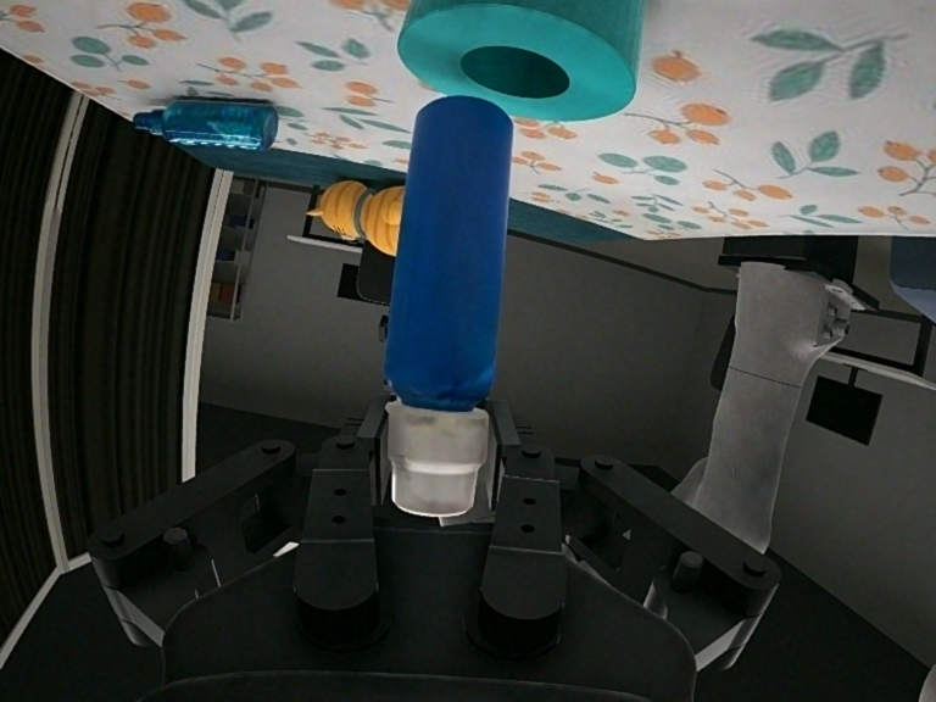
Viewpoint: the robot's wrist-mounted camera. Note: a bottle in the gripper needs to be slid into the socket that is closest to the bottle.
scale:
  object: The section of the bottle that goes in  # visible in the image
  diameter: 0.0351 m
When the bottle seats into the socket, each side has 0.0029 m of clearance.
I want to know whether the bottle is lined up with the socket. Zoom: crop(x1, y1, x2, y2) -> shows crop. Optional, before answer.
crop(260, 0, 800, 540)
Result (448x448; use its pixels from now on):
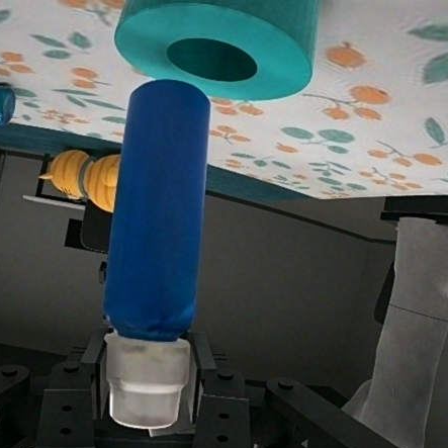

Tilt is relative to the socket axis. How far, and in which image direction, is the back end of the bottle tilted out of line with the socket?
6.1° to the right

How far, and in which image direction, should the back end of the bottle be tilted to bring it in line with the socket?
6.1° to the left

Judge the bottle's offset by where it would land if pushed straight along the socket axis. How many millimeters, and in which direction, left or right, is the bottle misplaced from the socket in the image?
13.9 mm, left

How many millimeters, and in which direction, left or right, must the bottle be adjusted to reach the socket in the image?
13.9 mm, right

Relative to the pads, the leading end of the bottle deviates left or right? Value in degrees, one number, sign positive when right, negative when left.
2.4

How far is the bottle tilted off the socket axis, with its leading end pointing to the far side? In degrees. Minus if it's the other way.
10.3

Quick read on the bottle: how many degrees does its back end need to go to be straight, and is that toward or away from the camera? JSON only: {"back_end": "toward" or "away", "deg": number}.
{"back_end": "away", "deg": 10.3}
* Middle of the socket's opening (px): (211, 61)
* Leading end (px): (170, 98)
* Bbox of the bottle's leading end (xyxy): [132, 77, 208, 116]
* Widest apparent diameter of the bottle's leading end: 77 px
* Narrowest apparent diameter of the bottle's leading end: 38 px
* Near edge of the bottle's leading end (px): (172, 78)
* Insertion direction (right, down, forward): [0.21, -0.97, -0.14]
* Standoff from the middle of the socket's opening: 22.3 mm
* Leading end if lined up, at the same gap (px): (202, 105)
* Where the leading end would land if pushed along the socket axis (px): (180, 55)
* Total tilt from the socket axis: 12.0°
